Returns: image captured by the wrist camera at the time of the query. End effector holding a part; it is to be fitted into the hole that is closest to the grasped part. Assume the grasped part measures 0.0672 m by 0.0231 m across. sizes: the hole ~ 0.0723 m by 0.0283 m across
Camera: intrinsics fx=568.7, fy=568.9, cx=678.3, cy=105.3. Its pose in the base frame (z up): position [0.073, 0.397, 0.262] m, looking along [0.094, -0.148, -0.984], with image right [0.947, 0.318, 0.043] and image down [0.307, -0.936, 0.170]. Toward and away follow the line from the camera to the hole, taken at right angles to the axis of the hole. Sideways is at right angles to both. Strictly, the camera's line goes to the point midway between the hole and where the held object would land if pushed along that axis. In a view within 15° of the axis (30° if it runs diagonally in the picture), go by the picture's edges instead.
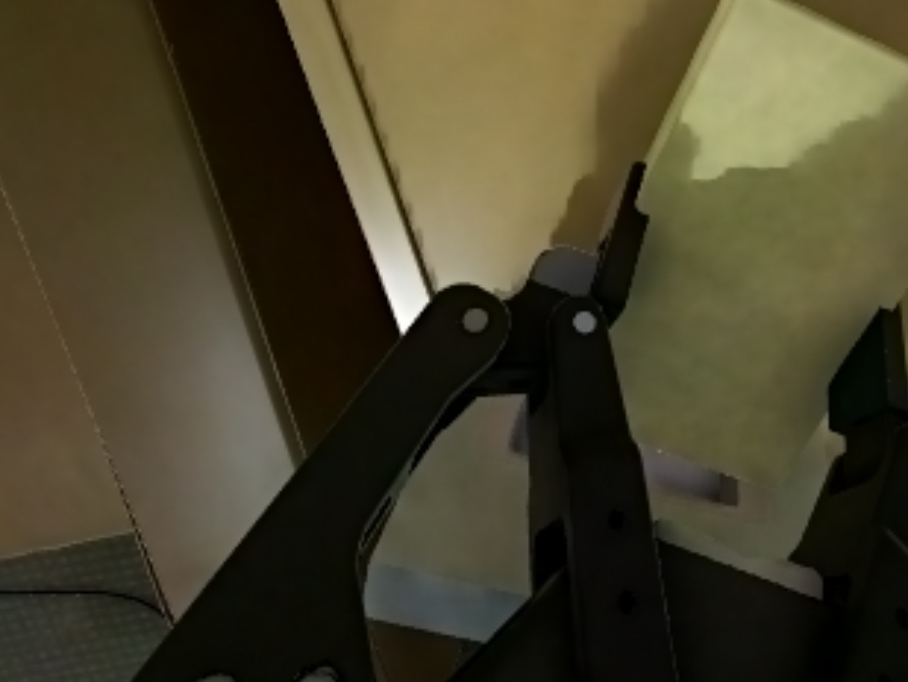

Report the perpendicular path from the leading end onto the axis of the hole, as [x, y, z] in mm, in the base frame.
[-1.3, 4.3, -13.9]
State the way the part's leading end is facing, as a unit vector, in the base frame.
[-0.11, -0.99, -0.10]
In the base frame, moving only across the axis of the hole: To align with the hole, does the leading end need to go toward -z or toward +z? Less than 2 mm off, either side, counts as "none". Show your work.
Move to the right ≈ -5.8 mm, along [0.95, -0.09, 0.30]
Move further from the camera ≈ 13.4 mm, along [0.31, 0.28, -0.91]
z: -5.8 × 0.3 + 13.4 × -0.91 = -13.9 mm
So: -z
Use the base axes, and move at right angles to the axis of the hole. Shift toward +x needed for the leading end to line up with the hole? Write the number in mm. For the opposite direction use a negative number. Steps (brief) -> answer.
Move to the right ≈ -5.8 mm, along [0.95, -0.09, 0.30]
Move further from the camera ≈ 13.4 mm, along [0.31, 0.28, -0.91]
x: -5.8 × 0.95 + 13.4 × 0.31 = -1.4 mm
So: -1.4
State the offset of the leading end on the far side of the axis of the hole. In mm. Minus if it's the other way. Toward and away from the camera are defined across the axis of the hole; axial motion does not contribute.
-13.4
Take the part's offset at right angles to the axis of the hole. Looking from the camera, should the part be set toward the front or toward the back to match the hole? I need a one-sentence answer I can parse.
It should be set toward the back.
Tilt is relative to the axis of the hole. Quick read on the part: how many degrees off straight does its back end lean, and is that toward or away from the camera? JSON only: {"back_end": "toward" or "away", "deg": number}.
{"back_end": "away", "deg": 13}
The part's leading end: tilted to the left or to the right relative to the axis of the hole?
Left
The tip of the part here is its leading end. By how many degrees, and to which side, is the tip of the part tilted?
2° to the left
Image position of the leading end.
(660, 419)
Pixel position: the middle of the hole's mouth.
(631, 434)
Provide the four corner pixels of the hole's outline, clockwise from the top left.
(533, 367), (735, 421), (739, 508), (506, 450)
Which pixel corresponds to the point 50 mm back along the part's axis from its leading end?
(742, 271)
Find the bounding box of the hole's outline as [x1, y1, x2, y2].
[506, 367, 739, 508]
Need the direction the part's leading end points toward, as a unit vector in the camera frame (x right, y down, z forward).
[-0.42, 0.88, 0.24]
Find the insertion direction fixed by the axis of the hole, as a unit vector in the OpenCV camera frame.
[-0.32, 0.84, 0.43]
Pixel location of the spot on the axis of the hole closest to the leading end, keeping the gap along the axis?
(660, 372)
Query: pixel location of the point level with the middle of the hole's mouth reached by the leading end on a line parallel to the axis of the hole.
(629, 482)
